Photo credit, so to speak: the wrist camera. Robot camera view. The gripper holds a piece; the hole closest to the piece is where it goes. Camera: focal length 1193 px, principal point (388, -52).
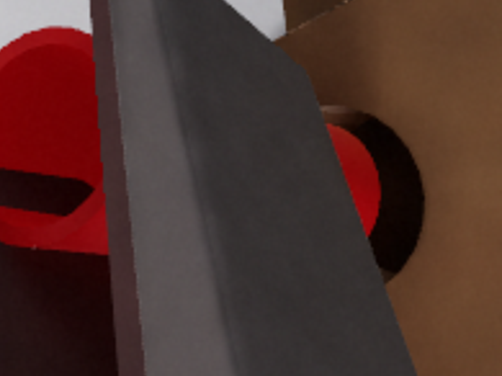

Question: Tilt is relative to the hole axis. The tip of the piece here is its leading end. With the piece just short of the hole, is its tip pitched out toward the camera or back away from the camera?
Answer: Out toward the camera
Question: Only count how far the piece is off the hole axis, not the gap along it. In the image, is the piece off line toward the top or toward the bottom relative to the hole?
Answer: Toward the top
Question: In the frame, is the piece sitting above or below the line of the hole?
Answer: Above
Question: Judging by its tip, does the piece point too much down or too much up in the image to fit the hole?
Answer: down
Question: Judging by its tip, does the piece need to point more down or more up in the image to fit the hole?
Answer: up
